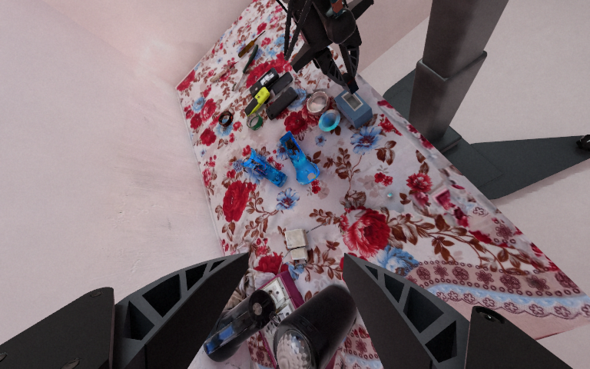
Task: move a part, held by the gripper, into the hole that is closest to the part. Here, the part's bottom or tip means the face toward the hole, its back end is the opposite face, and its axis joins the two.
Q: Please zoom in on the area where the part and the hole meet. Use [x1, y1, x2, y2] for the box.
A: [300, 40, 400, 140]
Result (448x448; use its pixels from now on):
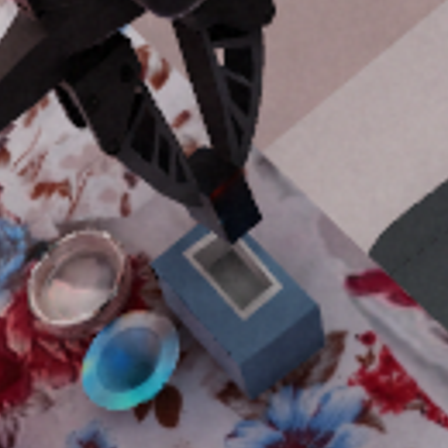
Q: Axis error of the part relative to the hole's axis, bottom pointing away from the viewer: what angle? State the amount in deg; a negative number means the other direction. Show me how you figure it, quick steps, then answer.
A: If it were straight, the part would be seen about 40° from end-on
It's seen about 60° from end-on
Its back end leans 60 - 40 = 20° away from the viewer, so its bottom points toward the viewer
Answer: -20
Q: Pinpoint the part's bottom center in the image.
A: (227, 217)
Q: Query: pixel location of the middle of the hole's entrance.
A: (233, 268)
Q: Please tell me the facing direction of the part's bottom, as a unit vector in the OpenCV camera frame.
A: [0.57, 0.49, 0.66]
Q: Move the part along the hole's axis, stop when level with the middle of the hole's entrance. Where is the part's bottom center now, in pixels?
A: (242, 270)
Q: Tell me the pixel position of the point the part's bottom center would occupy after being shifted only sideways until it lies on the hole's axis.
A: (217, 216)
